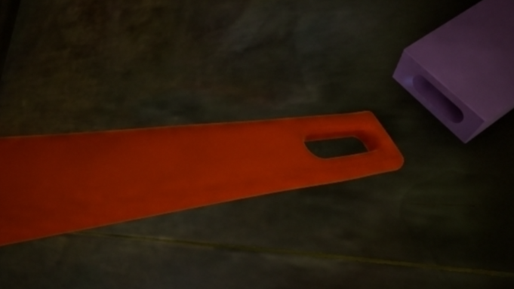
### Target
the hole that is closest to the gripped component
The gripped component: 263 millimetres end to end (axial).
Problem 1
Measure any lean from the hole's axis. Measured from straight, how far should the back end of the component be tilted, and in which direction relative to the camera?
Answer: 27.0°, away from the camera
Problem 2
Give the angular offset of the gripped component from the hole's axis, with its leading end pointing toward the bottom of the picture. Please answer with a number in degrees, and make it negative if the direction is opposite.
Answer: 17.2
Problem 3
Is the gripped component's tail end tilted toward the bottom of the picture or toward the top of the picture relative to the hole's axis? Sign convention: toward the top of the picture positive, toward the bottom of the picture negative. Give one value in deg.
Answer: 17.2
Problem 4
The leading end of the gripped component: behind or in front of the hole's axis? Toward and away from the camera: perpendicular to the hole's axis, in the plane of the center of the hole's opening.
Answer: In front
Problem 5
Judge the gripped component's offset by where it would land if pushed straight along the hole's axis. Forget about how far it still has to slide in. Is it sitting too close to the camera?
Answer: Yes
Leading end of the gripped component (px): [384, 139]
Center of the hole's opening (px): [436, 98]
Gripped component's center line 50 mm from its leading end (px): [250, 155]
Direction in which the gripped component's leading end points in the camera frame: [0.83, -0.08, 0.56]
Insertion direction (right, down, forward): [0.83, -0.52, 0.23]
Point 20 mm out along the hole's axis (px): [392, 128]
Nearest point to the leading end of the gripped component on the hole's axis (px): [376, 139]
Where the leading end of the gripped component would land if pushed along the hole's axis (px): [446, 96]
